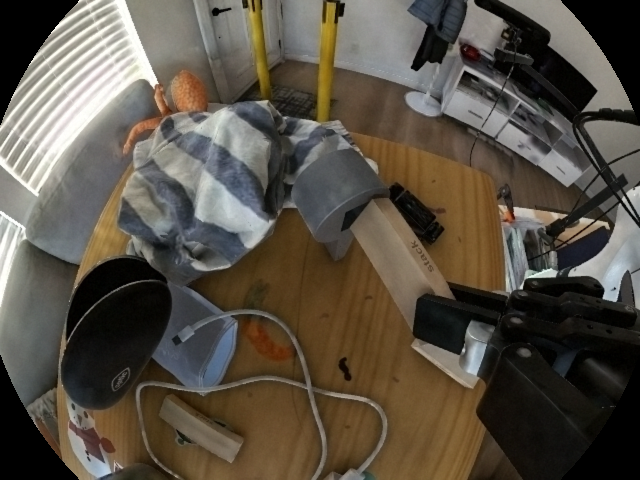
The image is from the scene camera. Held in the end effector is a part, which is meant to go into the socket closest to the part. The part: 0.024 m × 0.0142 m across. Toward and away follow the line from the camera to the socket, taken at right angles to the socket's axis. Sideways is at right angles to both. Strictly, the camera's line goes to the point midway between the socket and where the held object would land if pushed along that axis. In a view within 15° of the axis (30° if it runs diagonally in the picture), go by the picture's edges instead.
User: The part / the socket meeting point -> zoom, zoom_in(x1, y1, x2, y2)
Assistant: zoom_in(290, 160, 450, 320)
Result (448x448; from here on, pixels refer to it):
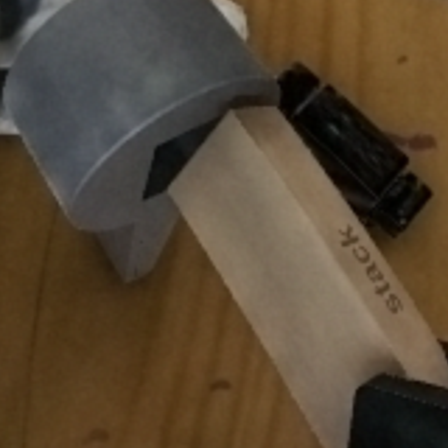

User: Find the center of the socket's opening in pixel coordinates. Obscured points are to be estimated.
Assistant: x=179, y=161

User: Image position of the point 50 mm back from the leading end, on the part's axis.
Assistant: x=362, y=366

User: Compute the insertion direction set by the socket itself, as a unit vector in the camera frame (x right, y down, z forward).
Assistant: [-0.48, -0.82, 0.32]

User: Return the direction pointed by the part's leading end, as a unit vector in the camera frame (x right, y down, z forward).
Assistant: [-0.45, -0.81, 0.38]

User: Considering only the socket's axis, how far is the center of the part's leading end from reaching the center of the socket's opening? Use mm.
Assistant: 3.2 mm

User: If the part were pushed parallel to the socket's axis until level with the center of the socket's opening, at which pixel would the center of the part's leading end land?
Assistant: x=211, y=134

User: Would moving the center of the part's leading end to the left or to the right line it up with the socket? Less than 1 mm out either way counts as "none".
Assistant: left

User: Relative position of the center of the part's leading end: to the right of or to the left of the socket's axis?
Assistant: right

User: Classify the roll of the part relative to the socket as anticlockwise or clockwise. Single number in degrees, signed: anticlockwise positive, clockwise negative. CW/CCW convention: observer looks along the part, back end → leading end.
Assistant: -26.8
